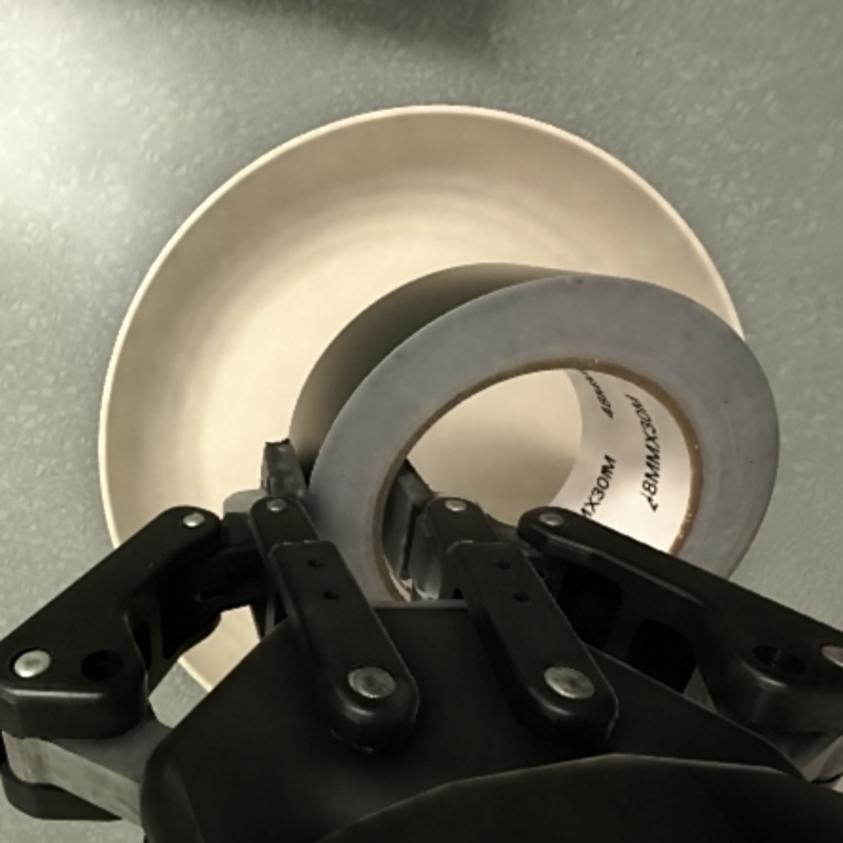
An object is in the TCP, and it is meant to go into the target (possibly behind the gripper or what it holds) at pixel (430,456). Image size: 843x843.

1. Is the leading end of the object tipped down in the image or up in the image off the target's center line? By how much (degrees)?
18 degrees up

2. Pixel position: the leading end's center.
(462,450)

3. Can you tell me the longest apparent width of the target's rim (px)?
656

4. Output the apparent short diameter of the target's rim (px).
630

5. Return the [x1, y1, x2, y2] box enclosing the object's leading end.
[286, 263, 645, 597]

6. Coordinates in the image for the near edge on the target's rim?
(106,426)

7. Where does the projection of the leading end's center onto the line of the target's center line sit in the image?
(461,459)

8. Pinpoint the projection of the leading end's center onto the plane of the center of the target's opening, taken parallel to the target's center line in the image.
(431,448)
